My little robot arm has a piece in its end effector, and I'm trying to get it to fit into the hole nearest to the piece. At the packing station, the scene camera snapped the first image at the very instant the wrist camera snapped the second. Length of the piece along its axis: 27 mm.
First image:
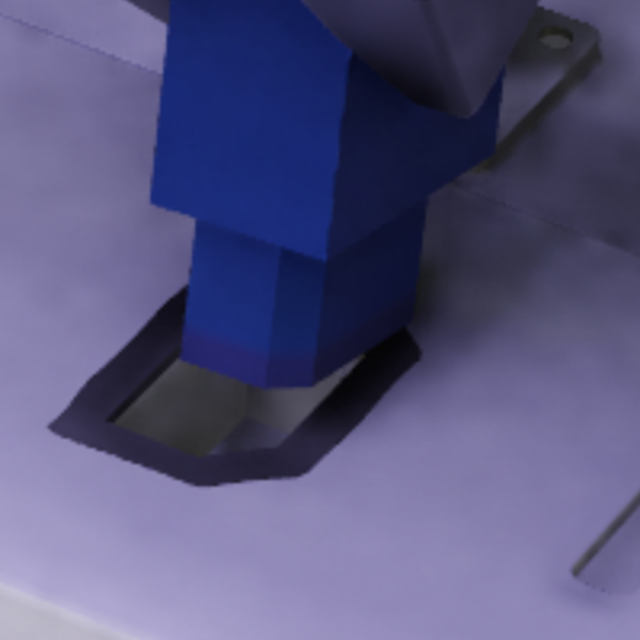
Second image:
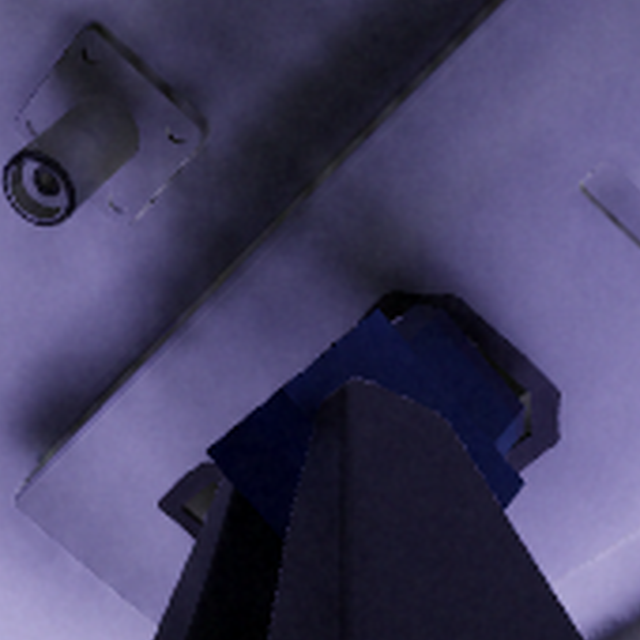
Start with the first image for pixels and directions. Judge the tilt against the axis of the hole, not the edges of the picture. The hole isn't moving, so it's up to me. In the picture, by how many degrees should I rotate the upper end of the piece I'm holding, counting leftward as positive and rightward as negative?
1.9°
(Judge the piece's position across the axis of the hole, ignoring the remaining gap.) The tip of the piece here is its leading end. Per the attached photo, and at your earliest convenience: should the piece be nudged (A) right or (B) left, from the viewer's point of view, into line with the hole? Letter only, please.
B
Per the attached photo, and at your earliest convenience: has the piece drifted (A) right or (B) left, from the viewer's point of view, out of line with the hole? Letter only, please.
A
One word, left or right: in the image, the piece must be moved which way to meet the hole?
left
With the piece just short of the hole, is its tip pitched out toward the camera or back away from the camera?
Out toward the camera
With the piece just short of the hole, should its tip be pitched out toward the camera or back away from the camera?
Back away from the camera
